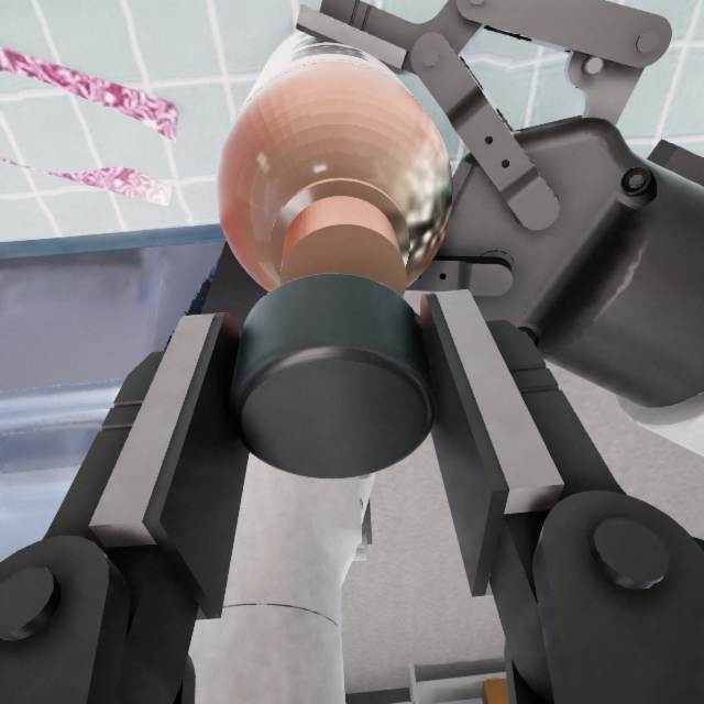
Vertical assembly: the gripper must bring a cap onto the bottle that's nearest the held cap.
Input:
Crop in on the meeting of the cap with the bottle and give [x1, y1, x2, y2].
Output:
[180, 220, 500, 540]
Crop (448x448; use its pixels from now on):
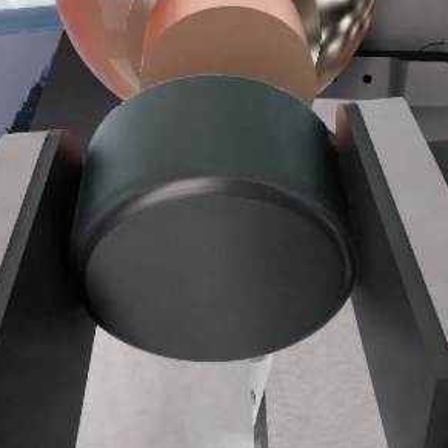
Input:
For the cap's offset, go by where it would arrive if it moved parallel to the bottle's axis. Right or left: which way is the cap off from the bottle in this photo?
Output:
It's off to the left.
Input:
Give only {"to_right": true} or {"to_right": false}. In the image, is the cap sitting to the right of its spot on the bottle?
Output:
{"to_right": false}
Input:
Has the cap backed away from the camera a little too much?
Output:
Yes
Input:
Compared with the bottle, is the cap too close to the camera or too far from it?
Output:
Too far
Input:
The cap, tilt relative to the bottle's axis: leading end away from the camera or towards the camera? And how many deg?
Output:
towards, 3.3°
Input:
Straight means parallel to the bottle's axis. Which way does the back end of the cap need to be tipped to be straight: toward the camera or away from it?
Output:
The back end needs to be tipped toward the camera.
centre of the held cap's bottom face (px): (213, 180)
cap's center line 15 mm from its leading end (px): (215, 277)
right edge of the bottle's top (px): (317, 83)
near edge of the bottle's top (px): (223, 5)
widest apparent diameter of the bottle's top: 177 px
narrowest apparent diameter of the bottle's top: 155 px
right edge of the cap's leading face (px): (339, 173)
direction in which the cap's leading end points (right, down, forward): [-0.04, -0.67, 0.74]
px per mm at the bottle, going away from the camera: 6.1
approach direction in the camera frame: [-0.06, -0.63, 0.78]
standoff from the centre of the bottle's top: 18.1 mm
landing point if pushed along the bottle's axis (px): (209, 102)
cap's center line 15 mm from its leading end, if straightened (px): (218, 271)
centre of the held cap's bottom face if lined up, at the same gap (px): (236, 167)
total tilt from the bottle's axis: 3.6°
